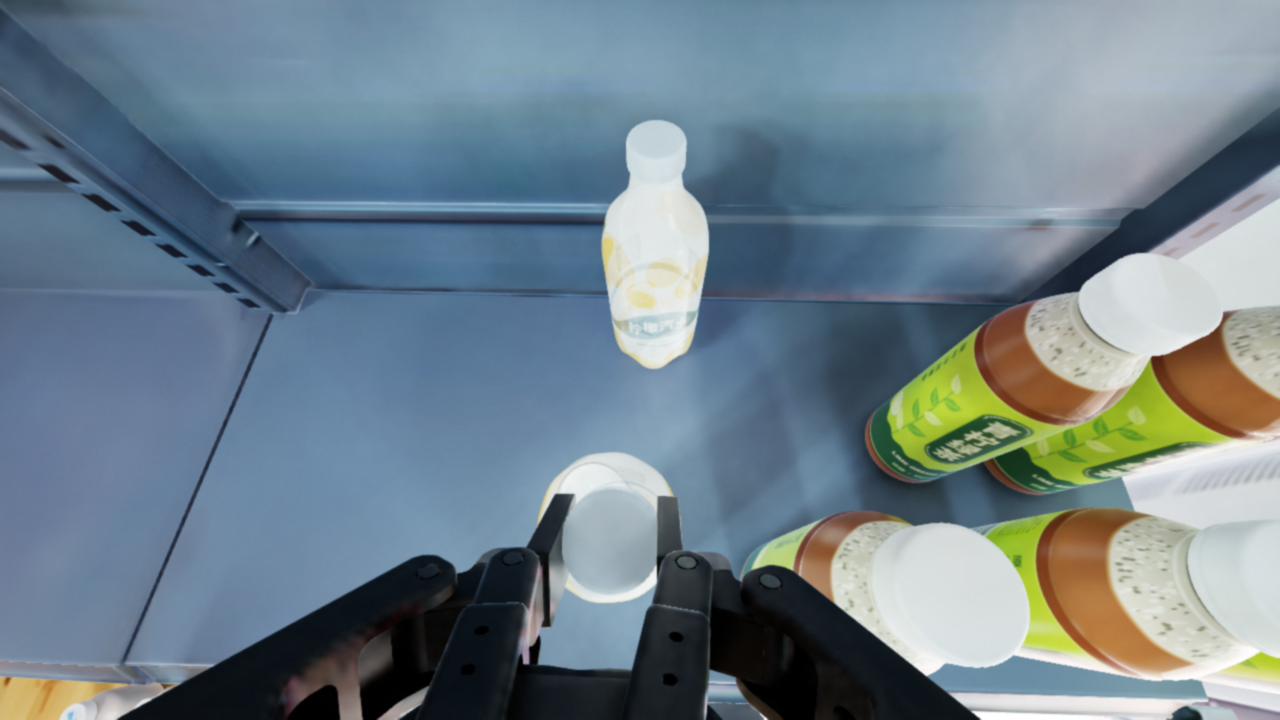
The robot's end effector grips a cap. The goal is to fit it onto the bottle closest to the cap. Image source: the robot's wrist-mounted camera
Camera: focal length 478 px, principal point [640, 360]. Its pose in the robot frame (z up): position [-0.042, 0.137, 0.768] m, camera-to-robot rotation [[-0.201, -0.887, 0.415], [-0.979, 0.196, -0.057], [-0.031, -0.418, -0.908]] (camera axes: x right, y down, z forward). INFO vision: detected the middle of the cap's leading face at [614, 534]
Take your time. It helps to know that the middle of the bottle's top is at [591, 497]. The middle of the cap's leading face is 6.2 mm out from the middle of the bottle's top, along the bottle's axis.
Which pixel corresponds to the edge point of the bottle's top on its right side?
[628, 497]

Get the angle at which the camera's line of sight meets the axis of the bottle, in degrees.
11

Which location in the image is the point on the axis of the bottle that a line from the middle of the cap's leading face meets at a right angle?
[589, 494]

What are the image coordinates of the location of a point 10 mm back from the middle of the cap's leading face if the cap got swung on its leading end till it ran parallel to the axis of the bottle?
[611, 531]

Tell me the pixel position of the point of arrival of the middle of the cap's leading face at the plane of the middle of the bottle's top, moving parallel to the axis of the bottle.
[615, 535]

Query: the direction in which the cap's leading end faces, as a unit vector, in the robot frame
[0.22, -0.04, -0.98]

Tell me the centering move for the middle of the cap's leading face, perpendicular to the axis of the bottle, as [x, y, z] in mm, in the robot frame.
[13.7, 5.8, 0.0]

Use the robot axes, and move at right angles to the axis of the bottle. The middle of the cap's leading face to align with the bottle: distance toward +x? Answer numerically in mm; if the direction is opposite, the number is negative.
+13.7

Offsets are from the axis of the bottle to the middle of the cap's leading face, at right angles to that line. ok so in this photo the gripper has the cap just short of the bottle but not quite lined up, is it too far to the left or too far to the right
too far to the right

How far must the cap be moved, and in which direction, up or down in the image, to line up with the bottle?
12.3 mm up

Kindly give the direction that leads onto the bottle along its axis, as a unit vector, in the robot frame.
[0.00, 0.00, -1.00]

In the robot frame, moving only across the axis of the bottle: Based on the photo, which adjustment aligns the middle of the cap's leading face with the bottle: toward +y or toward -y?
+y

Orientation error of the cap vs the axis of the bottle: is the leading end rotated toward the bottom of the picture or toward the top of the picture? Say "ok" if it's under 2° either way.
up

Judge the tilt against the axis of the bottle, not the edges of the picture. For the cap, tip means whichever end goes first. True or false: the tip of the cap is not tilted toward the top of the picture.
False

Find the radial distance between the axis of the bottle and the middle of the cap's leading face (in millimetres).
14.9
